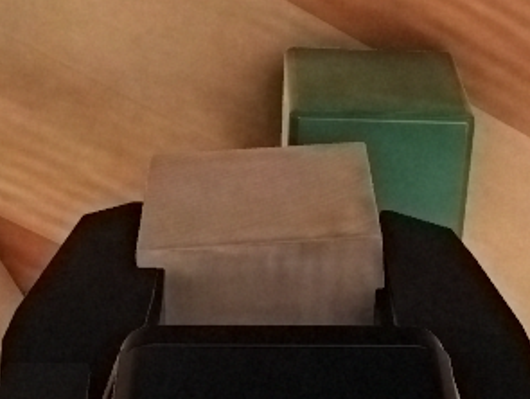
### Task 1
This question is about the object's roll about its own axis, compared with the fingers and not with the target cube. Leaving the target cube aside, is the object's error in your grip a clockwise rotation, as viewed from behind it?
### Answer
No
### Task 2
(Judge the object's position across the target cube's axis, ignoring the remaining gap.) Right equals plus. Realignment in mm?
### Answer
17 mm
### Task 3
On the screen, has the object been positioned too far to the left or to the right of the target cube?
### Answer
It has been positioned too far to the left.
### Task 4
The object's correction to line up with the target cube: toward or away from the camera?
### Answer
Away
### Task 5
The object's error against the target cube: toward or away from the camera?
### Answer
Toward
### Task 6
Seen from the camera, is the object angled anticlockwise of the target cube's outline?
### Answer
Yes
